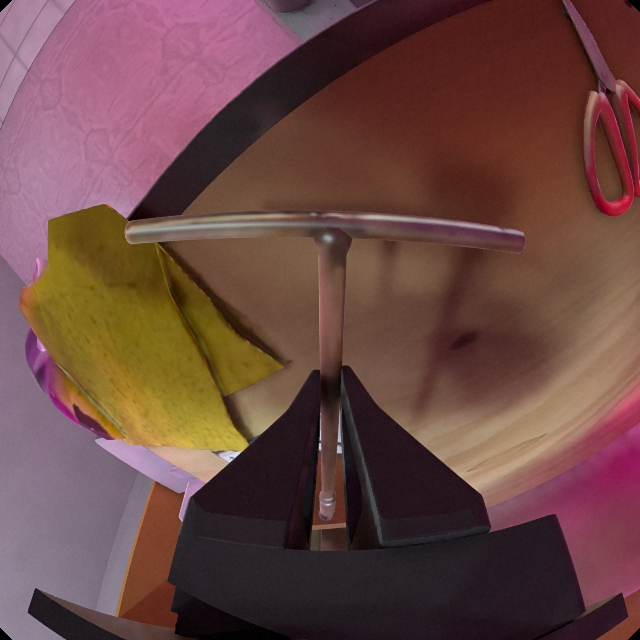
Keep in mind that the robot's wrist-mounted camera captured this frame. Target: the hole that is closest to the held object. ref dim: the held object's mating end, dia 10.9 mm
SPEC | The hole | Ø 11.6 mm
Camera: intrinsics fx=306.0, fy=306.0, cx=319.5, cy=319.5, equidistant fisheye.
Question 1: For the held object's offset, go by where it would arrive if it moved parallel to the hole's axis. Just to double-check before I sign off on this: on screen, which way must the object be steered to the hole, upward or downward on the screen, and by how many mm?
Upward, 6.1 mm

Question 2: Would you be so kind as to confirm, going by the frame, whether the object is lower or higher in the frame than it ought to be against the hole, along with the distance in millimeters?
Lower, 6.1 mm

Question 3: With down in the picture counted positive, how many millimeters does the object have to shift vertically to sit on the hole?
-6.1 mm

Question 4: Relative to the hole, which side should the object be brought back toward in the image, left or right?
Right

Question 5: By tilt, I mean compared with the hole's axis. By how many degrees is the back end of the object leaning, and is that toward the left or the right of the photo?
21.0°, toward the left.

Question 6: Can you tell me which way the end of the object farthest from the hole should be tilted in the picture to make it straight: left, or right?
Right

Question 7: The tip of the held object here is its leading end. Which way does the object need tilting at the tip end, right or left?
Left
